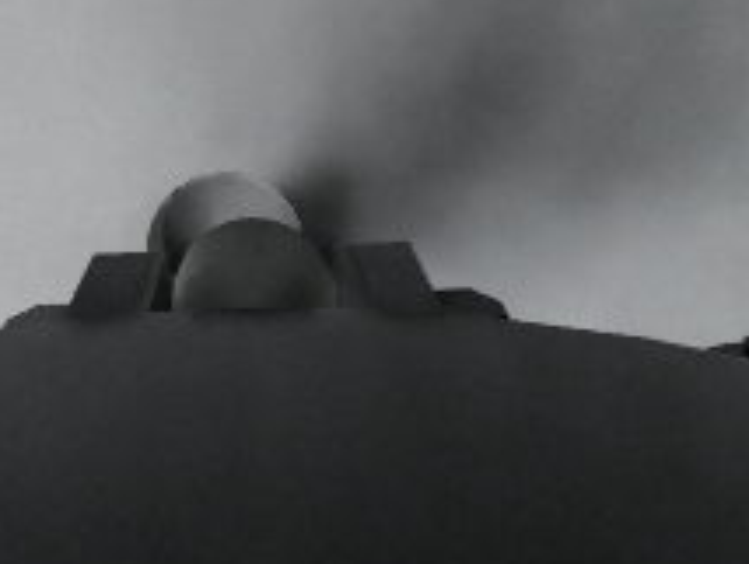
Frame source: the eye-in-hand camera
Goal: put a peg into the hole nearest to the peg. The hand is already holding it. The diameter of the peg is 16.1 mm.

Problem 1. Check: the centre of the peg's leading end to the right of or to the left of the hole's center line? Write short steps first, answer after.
Leading end at (253, 291), hole at (226, 252)
Gap along the axis ≈ 6.0 mm
Pushed straight in, it lands at (262, 278)
Its miss has a component of 35.8 px to the right
Scale that way ≈ 9.25 px/mm
Offset = 35.8 / 9.25 = 3.9 mm
=> right

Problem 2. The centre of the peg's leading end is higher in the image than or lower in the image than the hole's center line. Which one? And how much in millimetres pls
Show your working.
Leading end at (253, 291), hole at (226, 252)
Gap along the axis ≈ 6.0 mm
Pushed straight in, it lands at (262, 278)
Its miss has a component of 24.0 px toward the bottom of the picture
Scale that way ≈ 9.23 px/mm
Offset = 24.0 / 9.23 = 2.6 mm
=> 2.6 mm lower

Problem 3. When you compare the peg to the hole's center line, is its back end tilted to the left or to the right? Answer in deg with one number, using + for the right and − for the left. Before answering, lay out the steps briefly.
Leading end at (253, 291)
10 mm back along its center line: (253, 323)
If it were straight, that would be at (236, 315)
The difference has a component of 16.8 px to the right
At about 10.11 px/mm, that's 16.8 / 10.11 = 1.7 mm
Its back end leans asin(1.7 / 10) = 10° that way, so its leading end points to the left
=> 10

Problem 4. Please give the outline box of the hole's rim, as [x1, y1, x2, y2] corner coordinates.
[147, 173, 305, 331]

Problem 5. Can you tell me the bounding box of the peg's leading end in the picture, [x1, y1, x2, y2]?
[175, 216, 330, 365]

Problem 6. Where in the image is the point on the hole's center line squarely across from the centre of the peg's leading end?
(216, 265)
